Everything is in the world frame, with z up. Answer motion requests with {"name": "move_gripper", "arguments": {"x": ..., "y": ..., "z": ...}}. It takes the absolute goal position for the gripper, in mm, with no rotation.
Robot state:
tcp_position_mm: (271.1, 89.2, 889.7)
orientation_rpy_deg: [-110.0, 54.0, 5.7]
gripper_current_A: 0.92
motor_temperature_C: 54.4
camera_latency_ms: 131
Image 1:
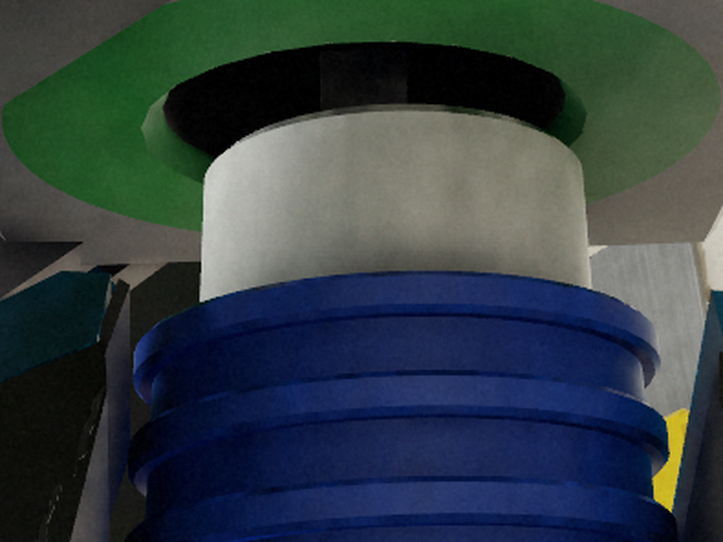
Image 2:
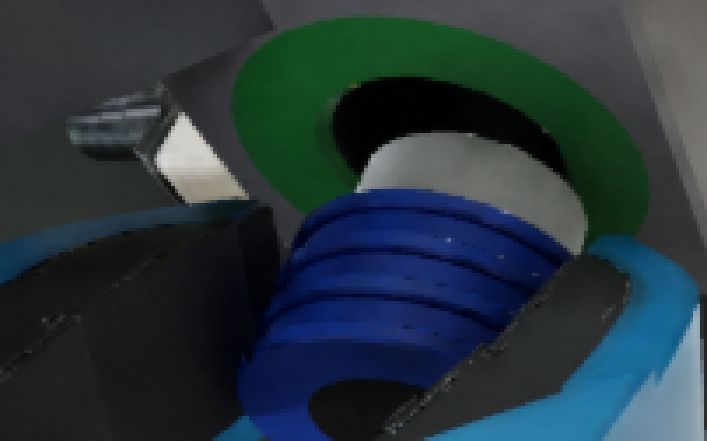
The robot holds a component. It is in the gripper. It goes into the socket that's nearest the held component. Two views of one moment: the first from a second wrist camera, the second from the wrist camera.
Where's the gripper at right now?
(271.1, 89.2, 889.7)
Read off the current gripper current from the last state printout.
0.92 A
